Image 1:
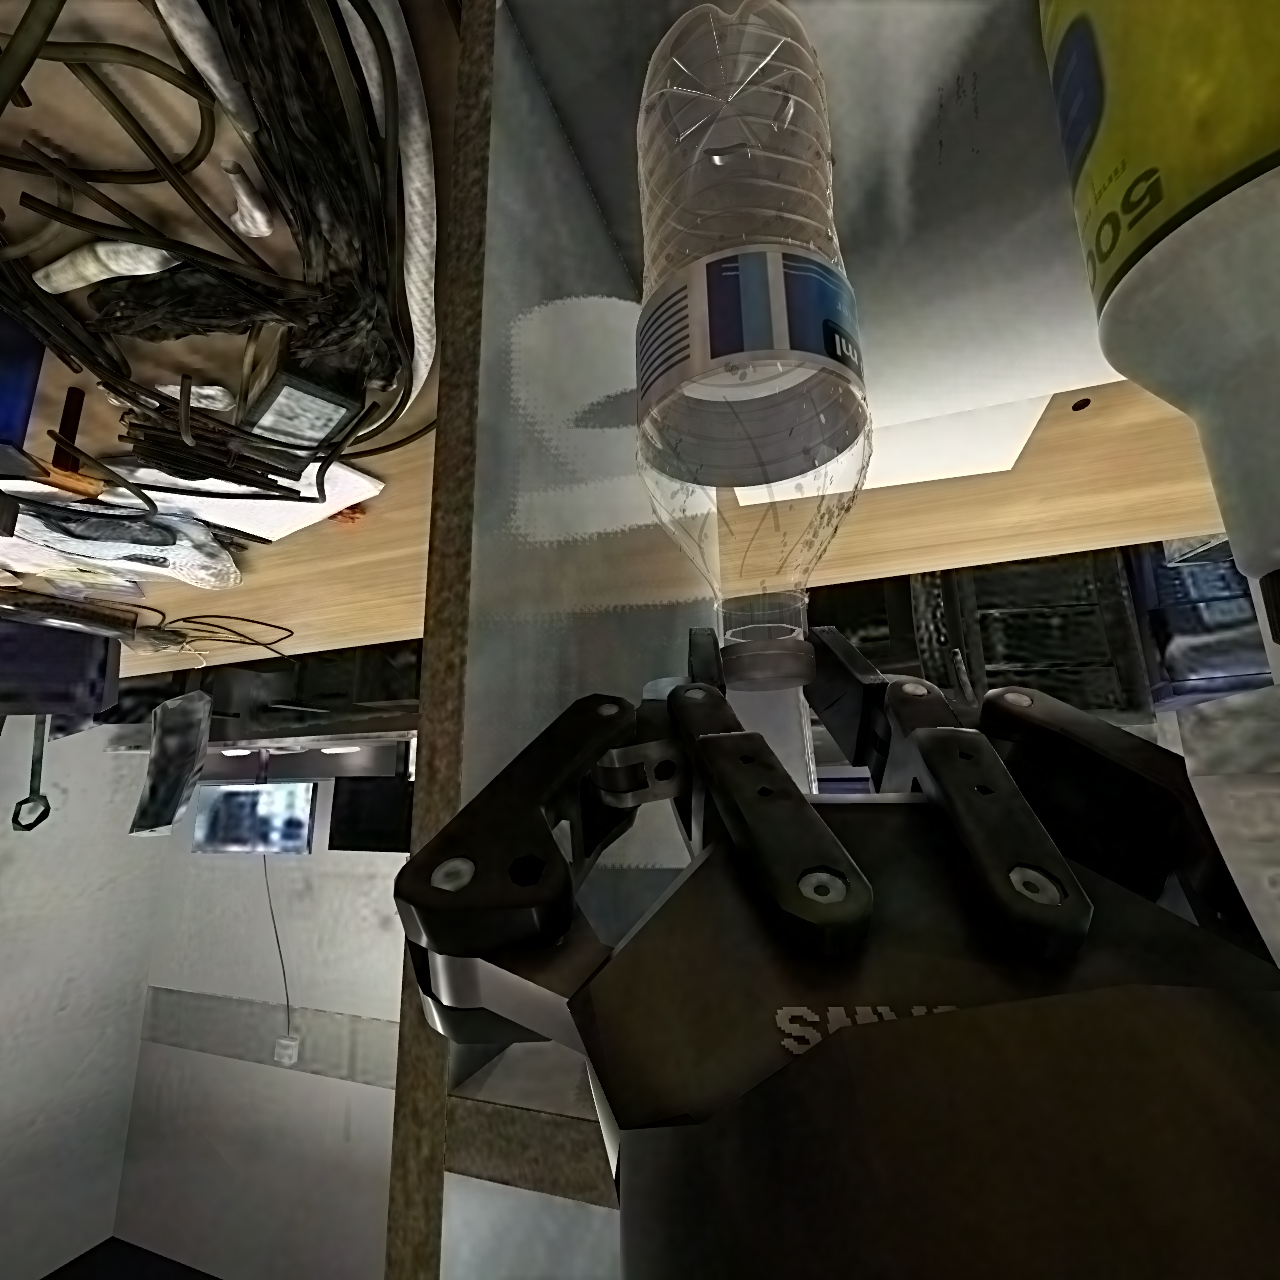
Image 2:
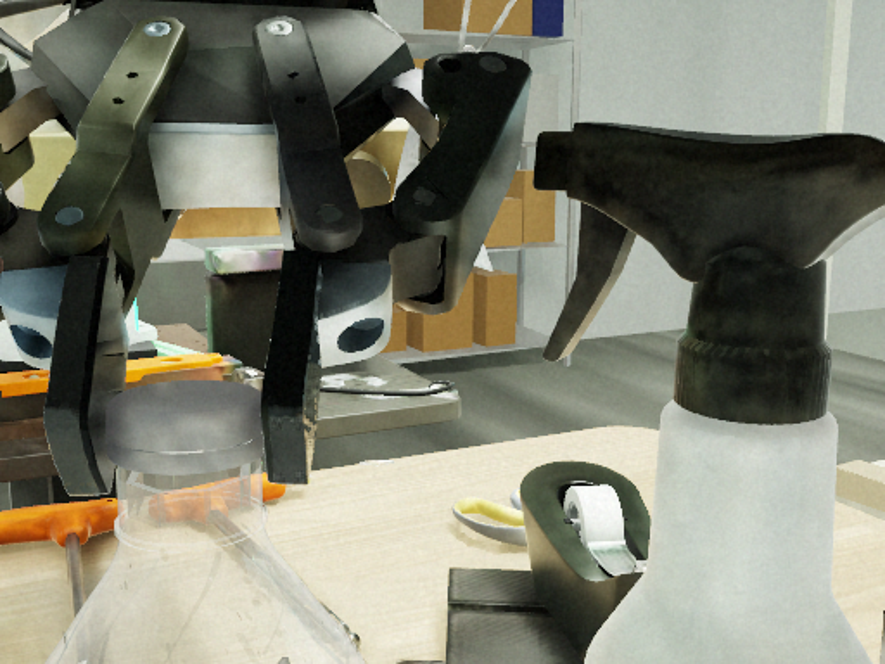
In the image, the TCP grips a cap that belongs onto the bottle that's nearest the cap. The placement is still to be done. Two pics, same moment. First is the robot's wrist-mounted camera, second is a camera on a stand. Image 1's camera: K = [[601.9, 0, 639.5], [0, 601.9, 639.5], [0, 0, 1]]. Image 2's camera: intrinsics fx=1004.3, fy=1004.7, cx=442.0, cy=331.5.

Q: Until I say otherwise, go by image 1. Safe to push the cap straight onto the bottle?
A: Yes. It's lined up and straight, so guide it straight on.
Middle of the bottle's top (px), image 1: (762, 633)
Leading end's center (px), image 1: (763, 650)
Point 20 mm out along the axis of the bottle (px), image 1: (767, 707)
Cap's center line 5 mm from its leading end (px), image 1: (765, 668)
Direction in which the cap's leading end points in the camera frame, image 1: [-0.03, -0.97, 0.24]
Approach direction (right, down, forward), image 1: [-0.02, -0.97, 0.22]
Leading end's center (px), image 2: (189, 450)
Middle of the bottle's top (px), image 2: (190, 472)
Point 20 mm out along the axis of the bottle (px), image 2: (184, 357)
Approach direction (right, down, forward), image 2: [0.00, 0.98, 0.19]
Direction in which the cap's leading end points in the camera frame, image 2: [-0.01, 0.98, 0.18]
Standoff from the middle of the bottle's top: 4.3 mm
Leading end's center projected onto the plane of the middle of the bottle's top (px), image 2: (191, 475)
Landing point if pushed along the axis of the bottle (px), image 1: (762, 634)
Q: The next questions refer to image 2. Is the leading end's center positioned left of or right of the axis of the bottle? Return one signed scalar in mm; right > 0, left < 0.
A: 0.2
